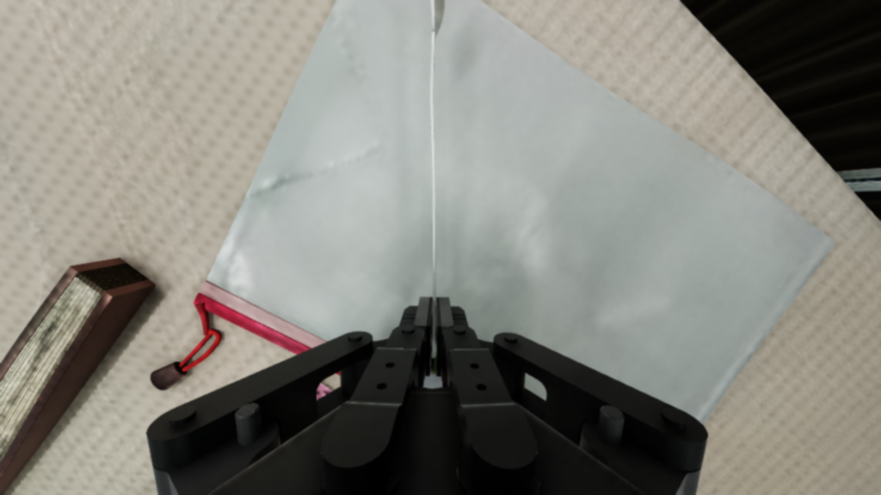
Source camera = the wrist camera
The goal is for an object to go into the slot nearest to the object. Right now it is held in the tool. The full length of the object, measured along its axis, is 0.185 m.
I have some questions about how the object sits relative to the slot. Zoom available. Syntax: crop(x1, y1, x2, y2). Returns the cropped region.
crop(380, 230, 530, 380)
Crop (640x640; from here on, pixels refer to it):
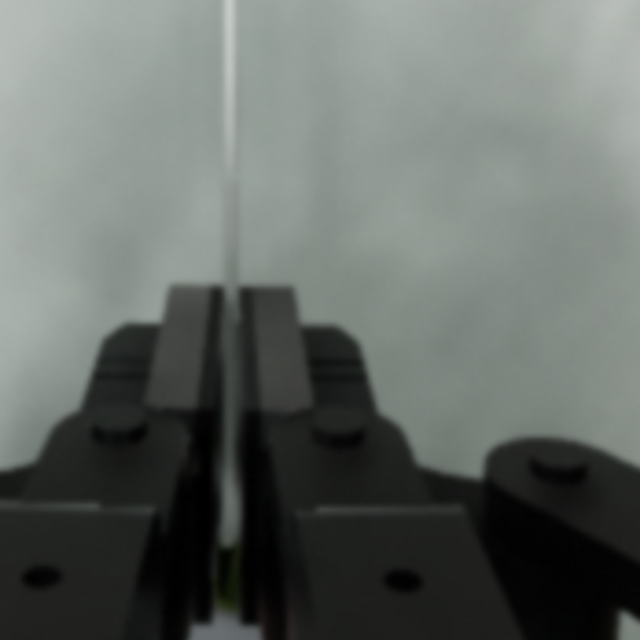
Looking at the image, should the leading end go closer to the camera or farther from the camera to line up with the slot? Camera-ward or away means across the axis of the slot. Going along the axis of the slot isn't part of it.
Closer
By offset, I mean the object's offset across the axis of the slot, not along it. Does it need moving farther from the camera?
No.
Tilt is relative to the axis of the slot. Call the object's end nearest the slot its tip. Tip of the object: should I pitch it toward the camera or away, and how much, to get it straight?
Toward, 4°
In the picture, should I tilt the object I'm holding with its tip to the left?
Yes
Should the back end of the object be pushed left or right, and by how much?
Right, 14°
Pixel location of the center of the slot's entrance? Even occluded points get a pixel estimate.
(226, 570)
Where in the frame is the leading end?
(227, 542)
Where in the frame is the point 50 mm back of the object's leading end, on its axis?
(228, 149)
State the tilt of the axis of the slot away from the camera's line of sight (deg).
62°
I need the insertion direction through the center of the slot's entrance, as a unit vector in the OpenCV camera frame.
[-0.26, 0.96, 0.13]
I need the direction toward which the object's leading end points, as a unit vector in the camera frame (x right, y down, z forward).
[0.00, 0.99, 0.16]
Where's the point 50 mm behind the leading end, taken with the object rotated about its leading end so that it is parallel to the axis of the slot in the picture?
(335, 160)
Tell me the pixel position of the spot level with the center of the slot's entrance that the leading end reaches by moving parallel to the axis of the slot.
(222, 559)
